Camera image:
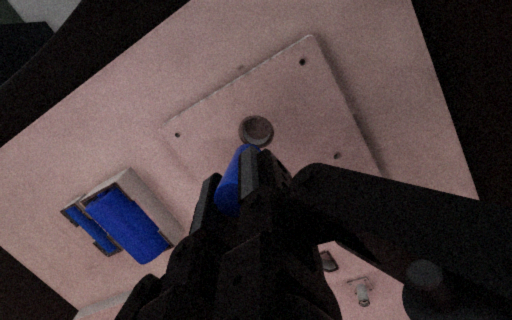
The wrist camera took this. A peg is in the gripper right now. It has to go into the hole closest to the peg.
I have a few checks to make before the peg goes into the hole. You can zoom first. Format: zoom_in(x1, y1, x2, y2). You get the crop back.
zoom_in(190, 80, 340, 230)
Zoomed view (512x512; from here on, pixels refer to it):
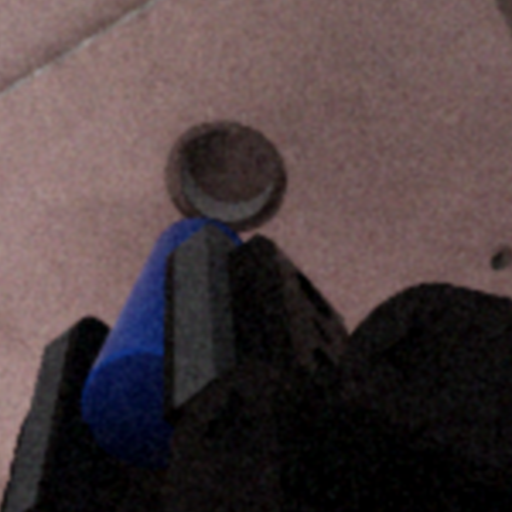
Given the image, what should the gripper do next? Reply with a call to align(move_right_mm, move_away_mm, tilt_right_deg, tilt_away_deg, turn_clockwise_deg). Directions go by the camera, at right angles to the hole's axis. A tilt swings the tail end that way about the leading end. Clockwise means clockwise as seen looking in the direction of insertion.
align(-0.1, -3.3, 1, 8, 0)
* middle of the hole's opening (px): x=225, y=180
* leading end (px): x=200, y=263
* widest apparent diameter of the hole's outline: 93 px
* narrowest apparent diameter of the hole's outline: 85 px
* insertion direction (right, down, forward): [0.12, -0.47, 0.87]
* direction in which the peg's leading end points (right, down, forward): [0.10, -0.35, 0.93]
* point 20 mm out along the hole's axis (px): x=211, y=227
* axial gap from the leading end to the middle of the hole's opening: 26.7 mm
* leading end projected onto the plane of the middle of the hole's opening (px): x=221, y=196
